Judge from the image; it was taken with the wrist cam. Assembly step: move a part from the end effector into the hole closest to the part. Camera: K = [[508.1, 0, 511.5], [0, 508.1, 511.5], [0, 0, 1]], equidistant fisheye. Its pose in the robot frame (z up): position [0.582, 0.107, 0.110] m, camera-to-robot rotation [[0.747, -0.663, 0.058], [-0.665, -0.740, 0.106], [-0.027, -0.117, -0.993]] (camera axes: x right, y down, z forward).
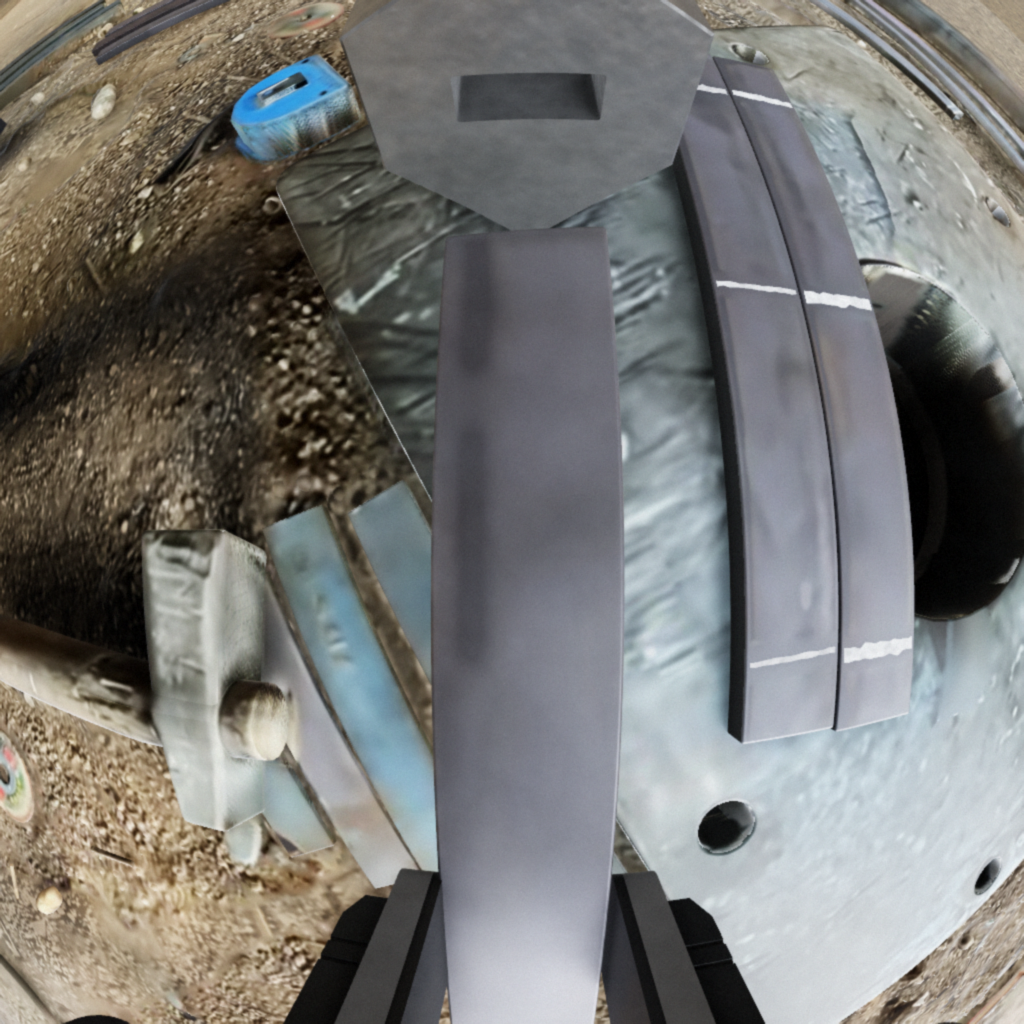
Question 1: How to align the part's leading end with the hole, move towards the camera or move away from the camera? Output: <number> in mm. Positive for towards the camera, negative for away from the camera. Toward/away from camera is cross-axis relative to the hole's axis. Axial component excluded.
5.9
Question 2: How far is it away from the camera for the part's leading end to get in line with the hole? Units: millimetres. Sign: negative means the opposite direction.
-5.9
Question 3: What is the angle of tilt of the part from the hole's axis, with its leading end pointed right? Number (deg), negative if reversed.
1
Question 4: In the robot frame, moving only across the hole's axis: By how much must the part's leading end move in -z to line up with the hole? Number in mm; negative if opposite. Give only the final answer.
-6.0
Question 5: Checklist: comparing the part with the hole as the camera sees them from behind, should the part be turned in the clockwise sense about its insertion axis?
Yes
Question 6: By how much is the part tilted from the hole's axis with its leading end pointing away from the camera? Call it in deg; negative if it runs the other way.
0
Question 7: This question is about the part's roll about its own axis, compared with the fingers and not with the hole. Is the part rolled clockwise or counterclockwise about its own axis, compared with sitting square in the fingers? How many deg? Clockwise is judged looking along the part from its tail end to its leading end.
6 degrees counterclockwise
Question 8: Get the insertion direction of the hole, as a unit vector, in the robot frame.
[0.65, 0.76, 0.00]
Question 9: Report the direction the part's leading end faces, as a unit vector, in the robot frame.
[0.67, 0.74, 0.01]
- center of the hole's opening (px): [528, 96]
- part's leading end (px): [527, 244]
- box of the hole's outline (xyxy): [450, 74, 606, 122]
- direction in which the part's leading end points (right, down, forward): [0.00, -0.99, 0.11]
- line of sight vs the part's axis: 54 degrees
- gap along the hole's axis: 32.4 mm
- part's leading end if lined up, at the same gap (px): [536, 221]
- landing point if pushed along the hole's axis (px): [521, 119]
